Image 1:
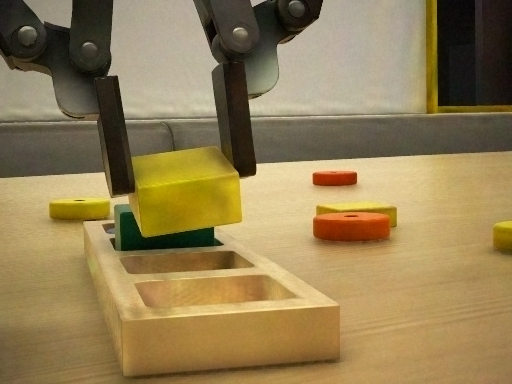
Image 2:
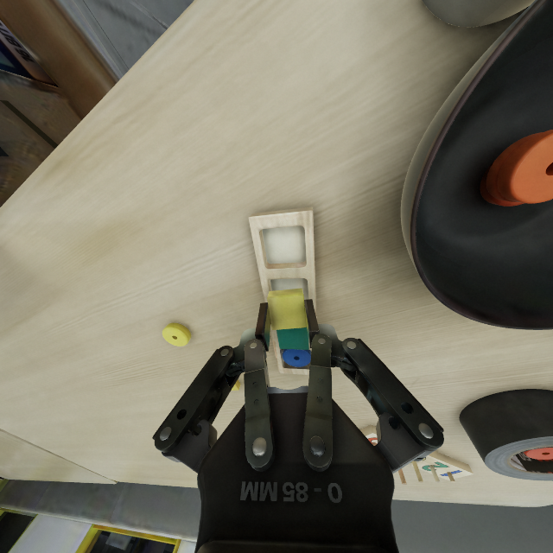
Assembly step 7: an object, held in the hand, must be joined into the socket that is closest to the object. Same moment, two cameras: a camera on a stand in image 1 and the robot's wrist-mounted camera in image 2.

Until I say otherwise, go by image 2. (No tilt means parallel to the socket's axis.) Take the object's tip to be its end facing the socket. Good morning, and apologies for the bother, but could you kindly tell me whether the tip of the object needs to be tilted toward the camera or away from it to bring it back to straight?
Toward
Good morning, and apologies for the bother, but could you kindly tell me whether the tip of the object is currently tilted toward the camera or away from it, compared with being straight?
Away
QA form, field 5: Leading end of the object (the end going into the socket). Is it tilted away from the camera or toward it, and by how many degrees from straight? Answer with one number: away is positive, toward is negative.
15°
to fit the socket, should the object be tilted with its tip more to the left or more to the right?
right
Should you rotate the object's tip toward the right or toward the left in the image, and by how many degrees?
Toward the right, 3°
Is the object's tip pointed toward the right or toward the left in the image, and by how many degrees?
Toward the left, 3°
